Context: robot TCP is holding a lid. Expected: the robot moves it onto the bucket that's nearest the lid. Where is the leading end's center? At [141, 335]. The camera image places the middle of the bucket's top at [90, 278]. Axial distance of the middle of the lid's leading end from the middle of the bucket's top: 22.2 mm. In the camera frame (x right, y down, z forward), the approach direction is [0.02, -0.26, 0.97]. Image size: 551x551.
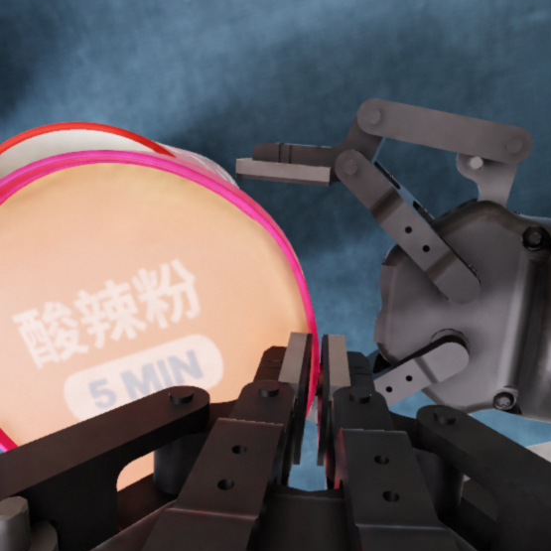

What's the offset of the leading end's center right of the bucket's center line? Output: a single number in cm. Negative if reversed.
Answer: 2.55

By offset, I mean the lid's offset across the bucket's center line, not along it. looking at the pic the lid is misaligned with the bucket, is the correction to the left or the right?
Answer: to the left

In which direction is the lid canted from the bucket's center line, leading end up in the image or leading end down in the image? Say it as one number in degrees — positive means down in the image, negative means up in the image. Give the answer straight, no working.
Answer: 1

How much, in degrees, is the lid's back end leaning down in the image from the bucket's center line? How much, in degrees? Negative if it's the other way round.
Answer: -1

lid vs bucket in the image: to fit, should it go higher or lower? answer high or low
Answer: high
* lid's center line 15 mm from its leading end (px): [124, 353]
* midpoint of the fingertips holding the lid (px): [314, 372]
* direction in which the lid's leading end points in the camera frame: [0.01, -0.24, 0.97]
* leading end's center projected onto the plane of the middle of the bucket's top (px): [161, 313]
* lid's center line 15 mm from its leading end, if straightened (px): [123, 354]
